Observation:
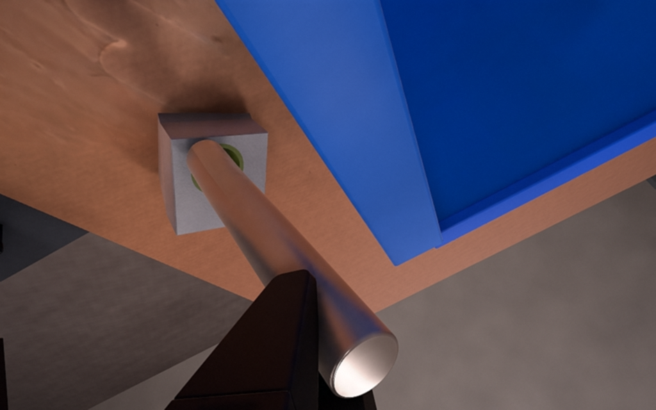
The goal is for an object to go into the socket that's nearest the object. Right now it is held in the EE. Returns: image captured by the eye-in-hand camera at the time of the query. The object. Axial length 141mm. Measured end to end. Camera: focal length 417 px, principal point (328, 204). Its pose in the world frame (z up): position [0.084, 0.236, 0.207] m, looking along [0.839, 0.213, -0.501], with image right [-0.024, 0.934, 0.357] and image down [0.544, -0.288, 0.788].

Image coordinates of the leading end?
(204, 157)

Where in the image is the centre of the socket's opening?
(218, 169)

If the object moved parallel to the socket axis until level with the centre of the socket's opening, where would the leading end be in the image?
(200, 152)

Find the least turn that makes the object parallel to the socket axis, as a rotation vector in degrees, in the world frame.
[-1, 3, -1]

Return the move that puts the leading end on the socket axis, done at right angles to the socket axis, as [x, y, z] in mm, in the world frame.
[11.8, 5.4, 3.8]

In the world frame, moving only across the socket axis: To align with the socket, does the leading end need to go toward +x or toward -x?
+x

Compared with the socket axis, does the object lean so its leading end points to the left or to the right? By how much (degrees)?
right, 1 degree

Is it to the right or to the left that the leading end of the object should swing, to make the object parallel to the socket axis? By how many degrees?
left, 1 degree

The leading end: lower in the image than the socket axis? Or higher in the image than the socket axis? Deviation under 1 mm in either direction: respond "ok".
higher

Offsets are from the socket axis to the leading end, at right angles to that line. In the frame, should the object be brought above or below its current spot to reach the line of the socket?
Below

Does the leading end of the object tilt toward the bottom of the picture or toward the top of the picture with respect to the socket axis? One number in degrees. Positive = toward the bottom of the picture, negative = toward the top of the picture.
3
